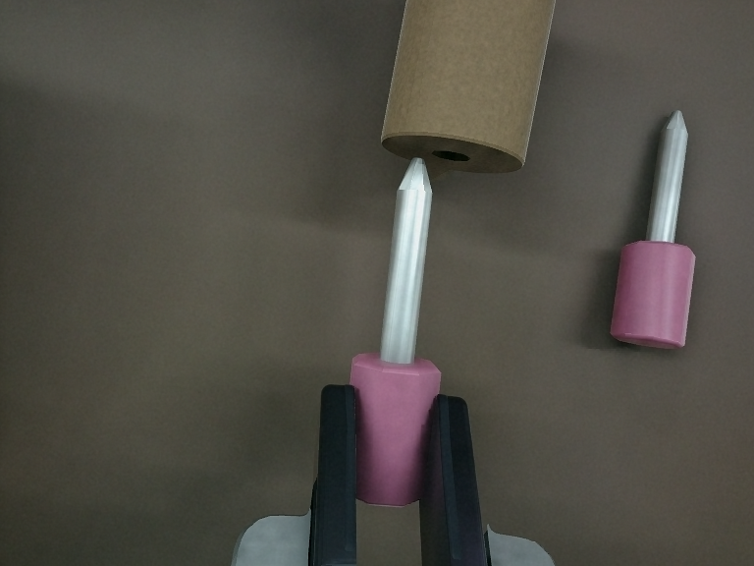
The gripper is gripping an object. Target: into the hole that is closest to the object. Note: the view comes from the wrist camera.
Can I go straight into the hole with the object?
No. Swing the object's tail end 4° left, pivoting on its leading end. Move the object 6.6 mm right and 2.9 mm to the far side. Then push it straight in.
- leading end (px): (418, 158)
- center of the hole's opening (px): (450, 156)
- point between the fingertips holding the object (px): (388, 419)
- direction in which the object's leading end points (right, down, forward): [0.11, -0.99, -0.04]
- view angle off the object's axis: 79°
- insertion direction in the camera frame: [0.18, -0.98, -0.03]
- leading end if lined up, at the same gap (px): (449, 166)
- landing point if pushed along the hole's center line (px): (420, 147)
